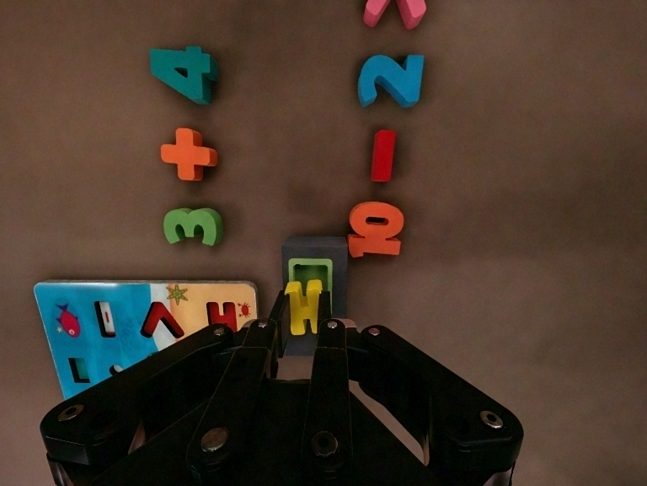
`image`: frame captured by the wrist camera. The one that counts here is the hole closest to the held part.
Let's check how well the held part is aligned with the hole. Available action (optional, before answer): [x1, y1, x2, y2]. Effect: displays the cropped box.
[250, 240, 370, 360]
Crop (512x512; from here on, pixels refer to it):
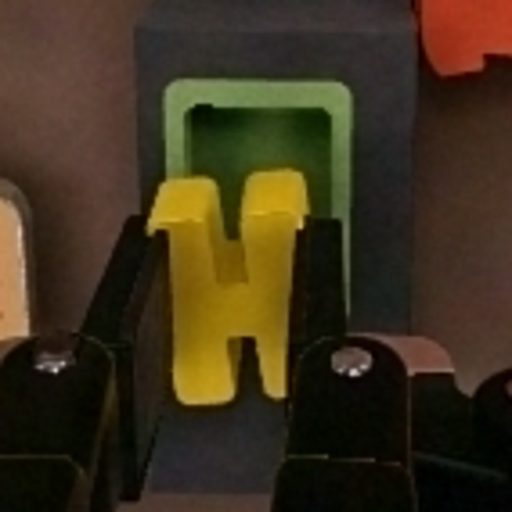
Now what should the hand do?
Swing the held part's back end 7.0 degrees toward the camera, pivoting on its leading end. Roll it 6.4 degrees clockwise, as seen from its back end. Shift the held part 0.5 mm right and 8.5 mm toward the camera. Then slide it straight in.
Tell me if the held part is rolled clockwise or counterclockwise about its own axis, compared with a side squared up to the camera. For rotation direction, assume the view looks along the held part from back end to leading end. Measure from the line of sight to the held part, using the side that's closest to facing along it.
counterclockwise
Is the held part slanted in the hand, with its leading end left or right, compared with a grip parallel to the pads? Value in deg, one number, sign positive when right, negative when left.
+0.3
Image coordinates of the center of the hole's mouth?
[258, 205]
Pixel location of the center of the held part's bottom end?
[244, 263]
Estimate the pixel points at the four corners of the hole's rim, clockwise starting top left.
[182, 105], [332, 106], [331, 301], [187, 299]
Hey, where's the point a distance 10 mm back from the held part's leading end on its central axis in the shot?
[238, 302]
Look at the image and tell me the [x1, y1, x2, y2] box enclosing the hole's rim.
[182, 105, 332, 301]
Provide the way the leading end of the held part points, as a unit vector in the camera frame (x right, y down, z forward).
[0.02, -0.35, 0.94]
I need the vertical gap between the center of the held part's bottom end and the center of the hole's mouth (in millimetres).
3.6 mm
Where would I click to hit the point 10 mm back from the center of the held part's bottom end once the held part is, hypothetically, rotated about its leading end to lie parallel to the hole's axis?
[238, 294]
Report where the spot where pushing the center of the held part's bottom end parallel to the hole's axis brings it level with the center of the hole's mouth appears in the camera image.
[246, 253]
